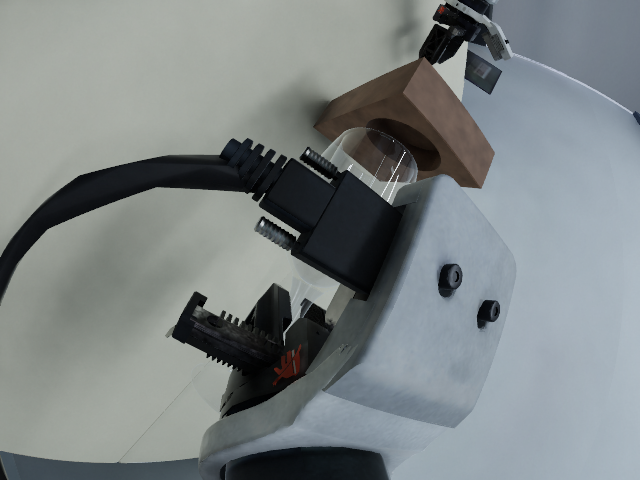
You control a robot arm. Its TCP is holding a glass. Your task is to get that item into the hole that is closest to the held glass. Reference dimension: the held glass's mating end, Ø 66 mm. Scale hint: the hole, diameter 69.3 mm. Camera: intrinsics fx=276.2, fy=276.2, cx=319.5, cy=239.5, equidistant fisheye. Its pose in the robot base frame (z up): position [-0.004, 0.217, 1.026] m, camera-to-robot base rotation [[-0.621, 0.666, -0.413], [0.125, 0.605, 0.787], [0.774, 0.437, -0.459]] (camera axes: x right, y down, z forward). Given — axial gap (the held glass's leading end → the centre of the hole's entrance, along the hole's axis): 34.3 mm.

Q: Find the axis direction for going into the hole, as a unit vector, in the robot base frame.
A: [-0.90, -0.43, 0.00]
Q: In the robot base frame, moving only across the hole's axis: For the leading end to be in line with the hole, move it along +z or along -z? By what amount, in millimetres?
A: -z, 2.3 mm
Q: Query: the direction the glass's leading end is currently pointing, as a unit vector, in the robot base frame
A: [-0.95, -0.29, -0.09]
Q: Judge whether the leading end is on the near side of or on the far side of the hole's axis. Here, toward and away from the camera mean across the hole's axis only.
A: Near side
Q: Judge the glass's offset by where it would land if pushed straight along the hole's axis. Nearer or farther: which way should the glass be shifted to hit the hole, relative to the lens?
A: Farther
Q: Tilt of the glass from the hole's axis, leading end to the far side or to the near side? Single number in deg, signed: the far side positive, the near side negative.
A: 10
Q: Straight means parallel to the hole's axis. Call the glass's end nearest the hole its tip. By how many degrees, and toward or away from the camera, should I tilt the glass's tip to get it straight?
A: 10 degrees, toward the camera.
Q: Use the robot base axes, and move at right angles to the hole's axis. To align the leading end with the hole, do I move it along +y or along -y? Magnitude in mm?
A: +y, 31.6 mm
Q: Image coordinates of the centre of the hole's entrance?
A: (402, 146)
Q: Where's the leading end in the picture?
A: (377, 157)
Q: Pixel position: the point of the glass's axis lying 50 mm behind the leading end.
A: (344, 218)
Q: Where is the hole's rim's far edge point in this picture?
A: (393, 160)
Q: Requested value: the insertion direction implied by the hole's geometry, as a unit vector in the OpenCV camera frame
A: [0.51, -0.86, 0.03]
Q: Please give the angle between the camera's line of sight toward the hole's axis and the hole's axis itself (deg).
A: 63°
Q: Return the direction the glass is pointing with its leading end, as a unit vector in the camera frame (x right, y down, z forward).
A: [0.48, -0.85, 0.21]
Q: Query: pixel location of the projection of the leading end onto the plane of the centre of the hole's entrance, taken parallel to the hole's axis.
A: (398, 121)
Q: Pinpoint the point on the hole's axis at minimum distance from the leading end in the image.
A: (384, 179)
